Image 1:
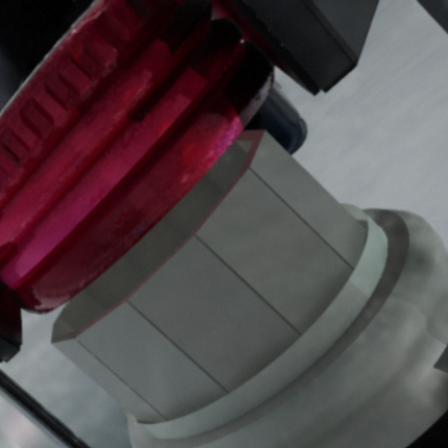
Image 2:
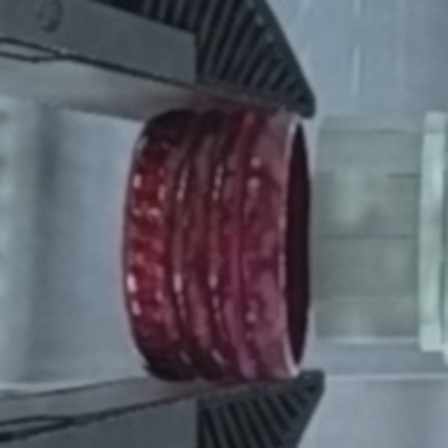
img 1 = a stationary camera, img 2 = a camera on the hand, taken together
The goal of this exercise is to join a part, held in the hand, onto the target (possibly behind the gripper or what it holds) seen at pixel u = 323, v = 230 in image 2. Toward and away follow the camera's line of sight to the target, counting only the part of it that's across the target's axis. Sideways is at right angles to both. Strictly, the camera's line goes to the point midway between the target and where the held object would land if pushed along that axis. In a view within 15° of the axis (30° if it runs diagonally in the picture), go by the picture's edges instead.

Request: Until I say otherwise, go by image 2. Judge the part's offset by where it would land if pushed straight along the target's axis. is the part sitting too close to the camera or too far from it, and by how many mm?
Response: too close to the camera, 3.5 mm

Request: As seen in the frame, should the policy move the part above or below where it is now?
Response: Above
